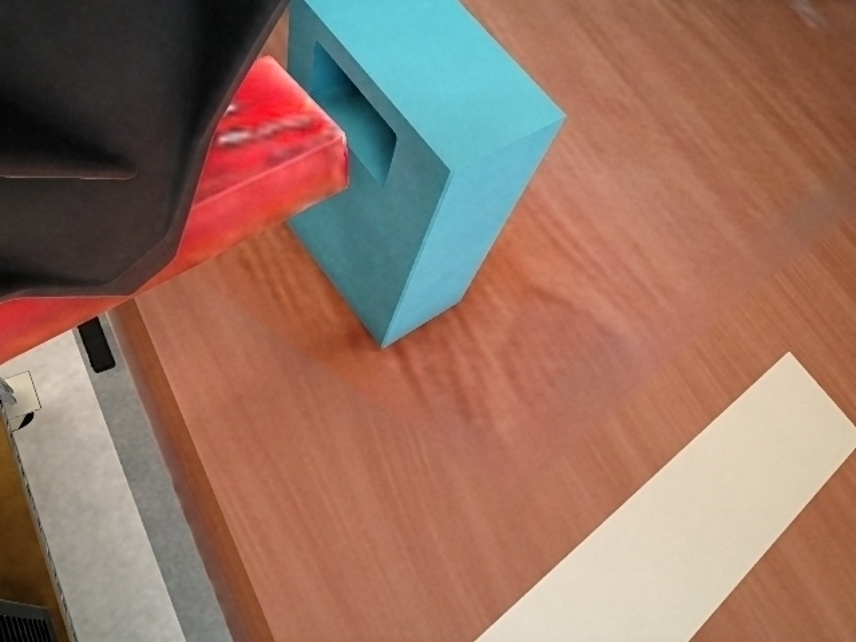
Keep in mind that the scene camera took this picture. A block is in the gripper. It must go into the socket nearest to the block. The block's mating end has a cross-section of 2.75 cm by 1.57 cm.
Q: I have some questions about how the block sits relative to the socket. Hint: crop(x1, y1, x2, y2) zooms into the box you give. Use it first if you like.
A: crop(170, 0, 460, 290)
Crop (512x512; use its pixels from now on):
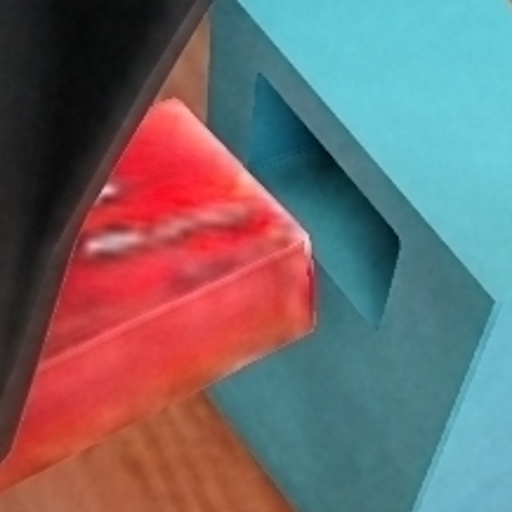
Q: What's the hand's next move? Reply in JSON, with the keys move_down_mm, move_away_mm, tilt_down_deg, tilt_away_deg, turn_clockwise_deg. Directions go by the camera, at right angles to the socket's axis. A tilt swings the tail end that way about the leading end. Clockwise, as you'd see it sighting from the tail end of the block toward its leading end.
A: {"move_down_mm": 2.0, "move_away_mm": 0.0, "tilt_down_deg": -2, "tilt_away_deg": -3, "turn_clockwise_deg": 8}
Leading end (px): (249, 213)
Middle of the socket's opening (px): (319, 204)
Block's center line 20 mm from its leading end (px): (94, 284)
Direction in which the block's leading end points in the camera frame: [0.78, -0.50, 0.37]
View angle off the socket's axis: 62°
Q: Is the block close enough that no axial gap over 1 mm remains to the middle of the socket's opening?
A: No
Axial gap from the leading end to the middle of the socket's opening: 8.9 mm
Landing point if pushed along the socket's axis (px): (312, 188)
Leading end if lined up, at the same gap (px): (256, 230)
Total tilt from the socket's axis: 4°
